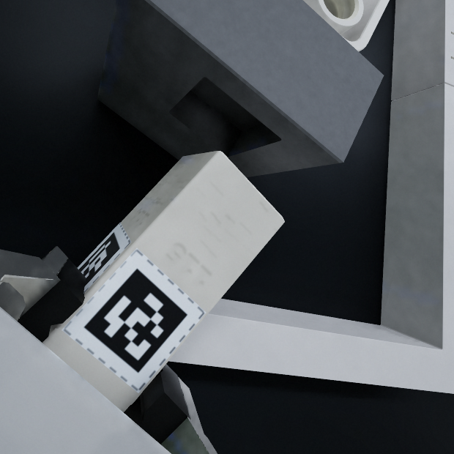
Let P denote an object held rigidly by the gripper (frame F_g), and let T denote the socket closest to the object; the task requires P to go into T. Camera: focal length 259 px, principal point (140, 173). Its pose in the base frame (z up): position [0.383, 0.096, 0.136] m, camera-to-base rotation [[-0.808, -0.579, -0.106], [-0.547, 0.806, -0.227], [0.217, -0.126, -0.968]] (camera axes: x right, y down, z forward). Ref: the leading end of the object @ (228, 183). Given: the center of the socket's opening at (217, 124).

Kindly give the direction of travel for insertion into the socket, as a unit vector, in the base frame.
[0.00, -1.00, 0.00]

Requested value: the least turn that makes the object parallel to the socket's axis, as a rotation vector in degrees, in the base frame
[7, 0, 9]

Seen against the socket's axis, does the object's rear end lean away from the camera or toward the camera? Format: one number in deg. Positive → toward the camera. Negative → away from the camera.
-4

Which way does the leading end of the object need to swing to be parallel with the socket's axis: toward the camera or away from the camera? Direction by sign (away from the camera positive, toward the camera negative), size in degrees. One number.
4

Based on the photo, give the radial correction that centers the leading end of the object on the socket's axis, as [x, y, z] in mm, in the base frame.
[13.9, 0.0, -1.5]

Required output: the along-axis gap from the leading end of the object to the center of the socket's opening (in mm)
16 mm

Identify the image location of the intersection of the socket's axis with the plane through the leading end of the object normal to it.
(194, 160)

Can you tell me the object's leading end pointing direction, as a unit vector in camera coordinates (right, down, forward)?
[0.69, -0.72, 0.12]

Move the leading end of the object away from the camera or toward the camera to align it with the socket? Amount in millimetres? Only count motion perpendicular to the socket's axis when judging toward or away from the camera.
Toward, 3 mm

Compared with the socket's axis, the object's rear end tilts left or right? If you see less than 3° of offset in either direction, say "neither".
Left

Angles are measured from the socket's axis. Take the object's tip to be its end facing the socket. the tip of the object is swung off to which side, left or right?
right

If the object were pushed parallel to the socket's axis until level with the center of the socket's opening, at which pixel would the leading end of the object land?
(249, 146)

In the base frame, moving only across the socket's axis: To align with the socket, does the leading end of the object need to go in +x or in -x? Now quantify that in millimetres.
+x, 14 mm

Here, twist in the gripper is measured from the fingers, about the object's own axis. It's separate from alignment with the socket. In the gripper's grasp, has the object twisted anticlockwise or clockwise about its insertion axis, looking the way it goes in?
Clockwise

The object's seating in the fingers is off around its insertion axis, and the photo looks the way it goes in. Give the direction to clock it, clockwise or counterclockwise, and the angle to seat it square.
counterclockwise, 3°

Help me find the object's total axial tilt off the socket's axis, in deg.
11°
